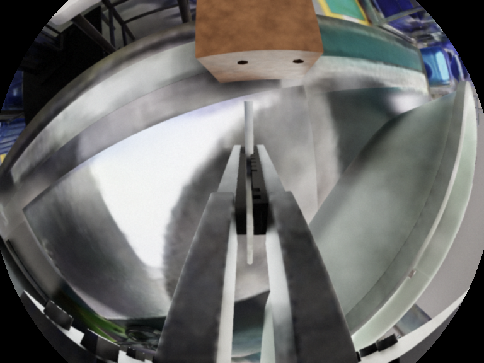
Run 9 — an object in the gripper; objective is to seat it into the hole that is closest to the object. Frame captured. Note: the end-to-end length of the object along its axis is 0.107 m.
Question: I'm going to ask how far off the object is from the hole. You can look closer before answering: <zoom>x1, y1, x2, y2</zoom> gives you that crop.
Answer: <zoom>200, 30, 350, 180</zoom>
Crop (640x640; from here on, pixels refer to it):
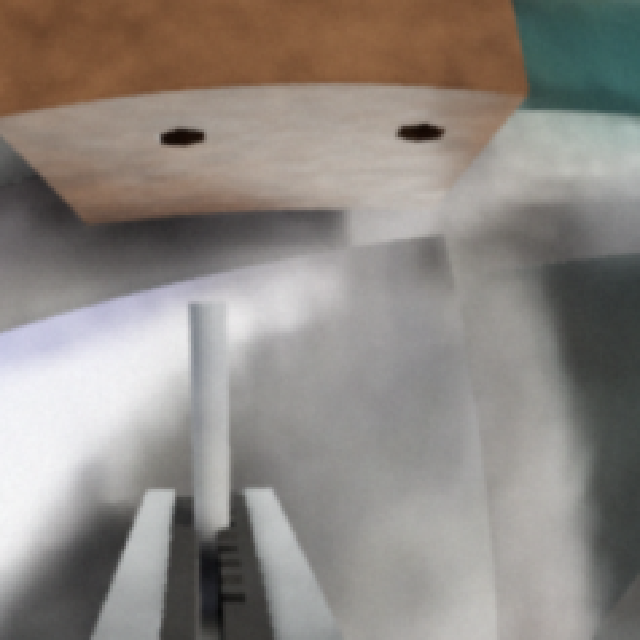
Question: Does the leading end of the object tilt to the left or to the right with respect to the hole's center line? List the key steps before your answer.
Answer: Leading end at x=207, y=302
30 mm back along its center line: x=212, y=569
If it were straight, that would be at x=222, y=583
The difference has a component of 9.1 px to the left
At about 9.0 px/mm, that's 9.1 / 9.0 = 1.0 mm
Its back end leans asin(1.0 / 30) = 2° that way, so its leading end points to the right
Answer: Right
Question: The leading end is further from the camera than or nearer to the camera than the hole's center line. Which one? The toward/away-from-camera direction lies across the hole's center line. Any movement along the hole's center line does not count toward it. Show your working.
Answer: Leading end at x=207, y=302, hole at x=181, y=137
Gap along the axis ≈ 18.2 mm
Pushed straight in, it lands at x=197, y=143
Its miss has a component of 6.4 px further from the camera
Scale that way ≈ 3.38 px/mm
Offset = 6.4 / 3.38 = 1.9 mm
Answer: Further
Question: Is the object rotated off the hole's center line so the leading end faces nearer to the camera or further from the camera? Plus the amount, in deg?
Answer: Nearer, 10°
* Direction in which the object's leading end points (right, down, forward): [-0.03, -0.89, -0.45]
